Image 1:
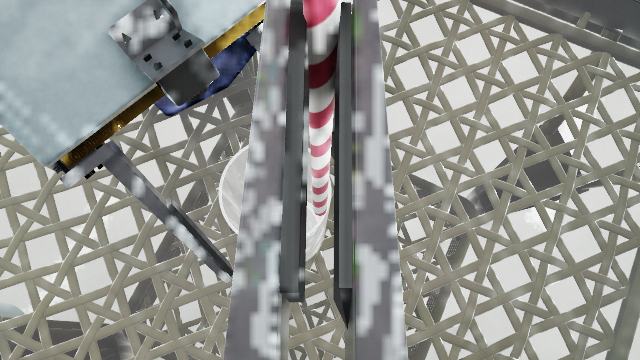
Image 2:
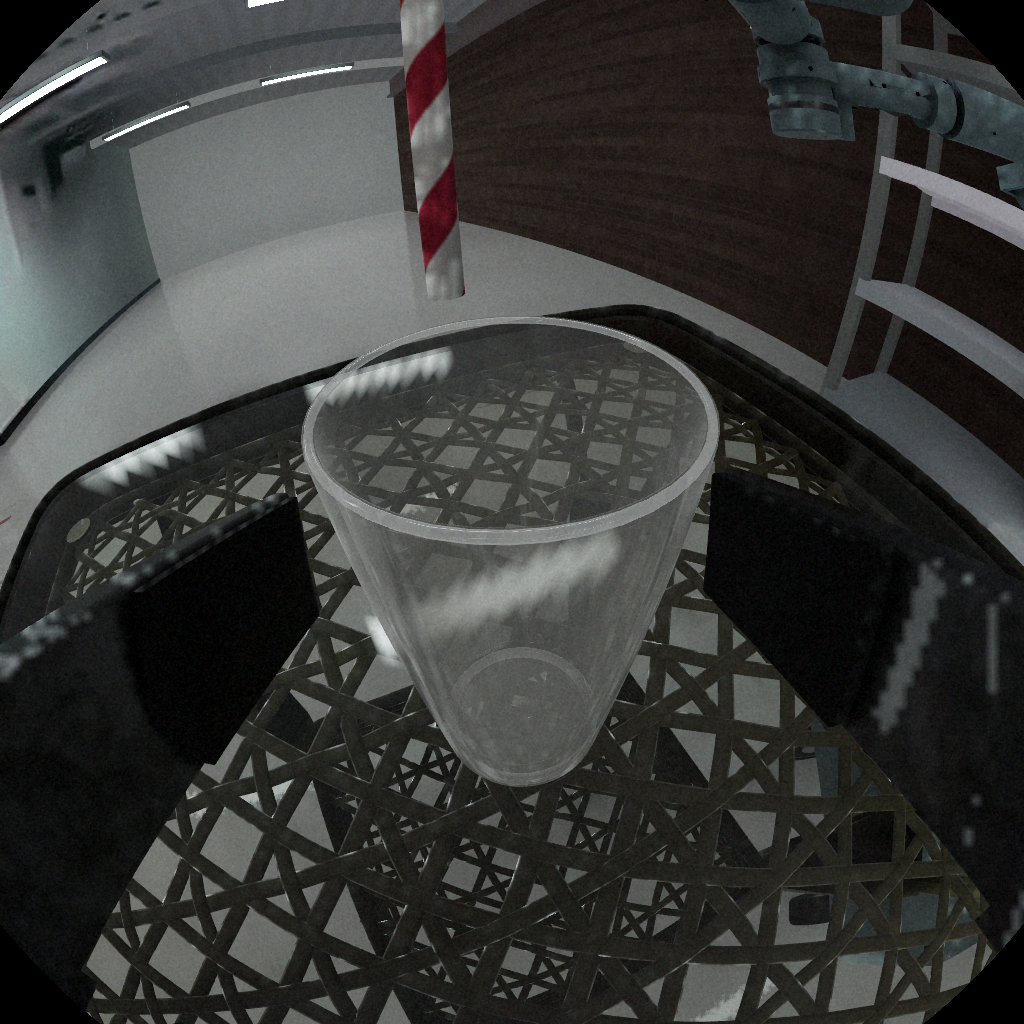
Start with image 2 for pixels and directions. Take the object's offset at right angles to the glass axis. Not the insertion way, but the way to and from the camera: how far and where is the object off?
24 mm too far from the camera

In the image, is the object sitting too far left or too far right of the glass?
Left

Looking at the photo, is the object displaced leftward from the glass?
Yes

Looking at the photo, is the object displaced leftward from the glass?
Yes
